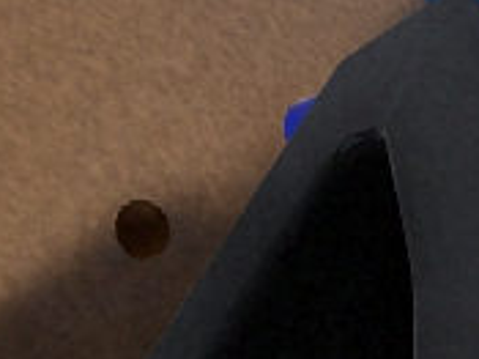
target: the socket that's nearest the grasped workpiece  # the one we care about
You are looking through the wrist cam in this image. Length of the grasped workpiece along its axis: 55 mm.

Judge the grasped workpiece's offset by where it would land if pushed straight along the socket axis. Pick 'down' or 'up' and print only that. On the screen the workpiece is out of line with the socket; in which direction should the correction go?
down
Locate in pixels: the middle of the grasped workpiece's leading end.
[307, 129]
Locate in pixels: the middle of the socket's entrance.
[143, 229]
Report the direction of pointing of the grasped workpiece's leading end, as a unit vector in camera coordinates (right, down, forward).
[-0.66, 0.19, 0.72]
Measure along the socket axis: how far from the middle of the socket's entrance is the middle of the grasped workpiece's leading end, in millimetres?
34 mm
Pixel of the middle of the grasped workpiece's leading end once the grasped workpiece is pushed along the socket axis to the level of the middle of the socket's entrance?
[128, 212]
